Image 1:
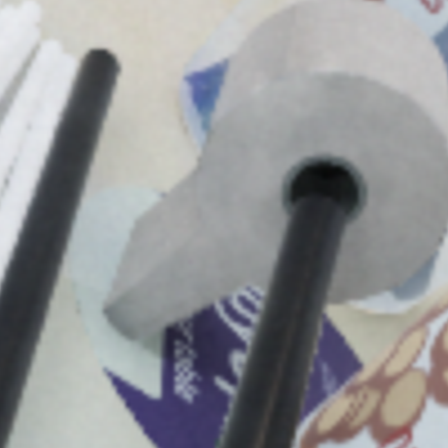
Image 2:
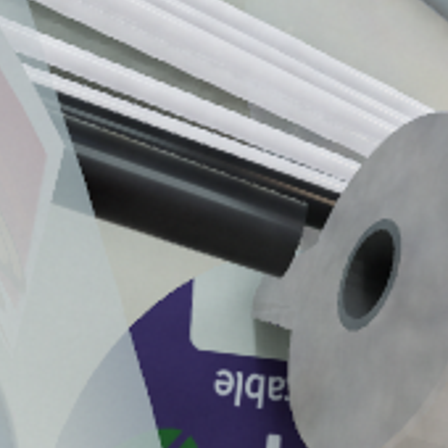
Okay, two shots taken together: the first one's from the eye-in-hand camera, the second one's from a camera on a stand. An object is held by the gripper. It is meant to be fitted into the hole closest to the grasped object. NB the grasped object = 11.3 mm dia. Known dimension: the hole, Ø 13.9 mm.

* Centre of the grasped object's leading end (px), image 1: (317,220)
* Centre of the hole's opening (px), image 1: (323,193)
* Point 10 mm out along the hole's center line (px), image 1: (321,215)
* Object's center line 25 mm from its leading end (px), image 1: (298,289)
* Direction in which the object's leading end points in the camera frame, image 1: [0.28, -0.59, 0.76]
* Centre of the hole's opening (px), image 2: (367,273)
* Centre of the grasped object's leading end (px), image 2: (291,240)
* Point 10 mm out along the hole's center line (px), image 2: (307,250)
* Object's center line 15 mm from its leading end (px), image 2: (189,204)
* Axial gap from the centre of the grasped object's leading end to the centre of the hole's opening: 1.26 cm
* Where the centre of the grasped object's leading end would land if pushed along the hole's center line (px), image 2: (366,269)
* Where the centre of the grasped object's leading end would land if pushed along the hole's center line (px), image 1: (320,192)

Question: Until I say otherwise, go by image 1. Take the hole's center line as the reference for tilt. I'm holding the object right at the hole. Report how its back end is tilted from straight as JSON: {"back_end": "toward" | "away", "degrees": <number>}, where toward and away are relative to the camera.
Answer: {"back_end": "away", "degrees": 4}

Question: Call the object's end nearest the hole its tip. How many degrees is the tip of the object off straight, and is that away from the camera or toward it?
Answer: 4°, toward the camera
